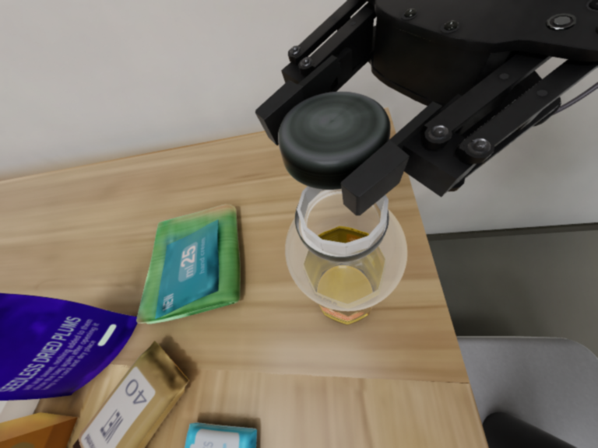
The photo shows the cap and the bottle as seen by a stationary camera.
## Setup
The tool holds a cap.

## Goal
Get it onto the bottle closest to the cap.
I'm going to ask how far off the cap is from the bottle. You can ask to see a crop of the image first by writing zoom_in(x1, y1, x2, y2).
zoom_in(220, 60, 460, 300)
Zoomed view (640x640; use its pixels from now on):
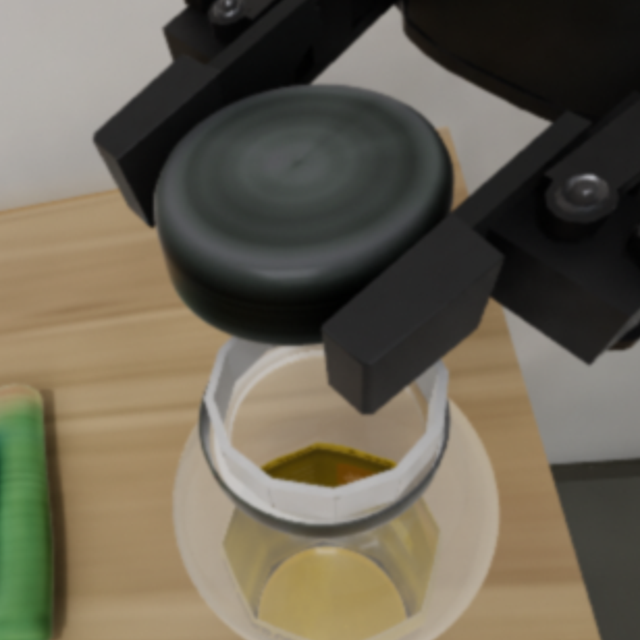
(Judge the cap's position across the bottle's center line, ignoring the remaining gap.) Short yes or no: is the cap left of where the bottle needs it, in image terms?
Yes
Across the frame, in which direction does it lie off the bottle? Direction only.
left
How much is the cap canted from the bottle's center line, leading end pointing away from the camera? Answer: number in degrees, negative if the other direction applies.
-0.2
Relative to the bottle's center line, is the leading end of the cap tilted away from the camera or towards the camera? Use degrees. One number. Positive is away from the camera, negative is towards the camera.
-0.2
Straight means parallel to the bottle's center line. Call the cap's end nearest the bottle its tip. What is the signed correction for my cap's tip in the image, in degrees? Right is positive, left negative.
2.1°
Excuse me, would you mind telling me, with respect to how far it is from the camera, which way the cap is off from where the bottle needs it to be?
Too far from the camera
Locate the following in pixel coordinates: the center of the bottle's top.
(322, 385)
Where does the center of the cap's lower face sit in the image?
(298, 238)
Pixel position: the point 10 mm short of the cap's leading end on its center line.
(297, 182)
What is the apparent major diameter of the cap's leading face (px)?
277 px
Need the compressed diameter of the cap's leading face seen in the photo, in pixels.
196 px
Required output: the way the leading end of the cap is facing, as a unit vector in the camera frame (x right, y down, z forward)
[0.16, 0.46, 0.87]
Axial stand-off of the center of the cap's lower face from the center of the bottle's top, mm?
8.7 mm
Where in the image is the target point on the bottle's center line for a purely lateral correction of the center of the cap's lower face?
(320, 351)
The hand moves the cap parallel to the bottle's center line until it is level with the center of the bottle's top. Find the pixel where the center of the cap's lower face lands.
(301, 278)
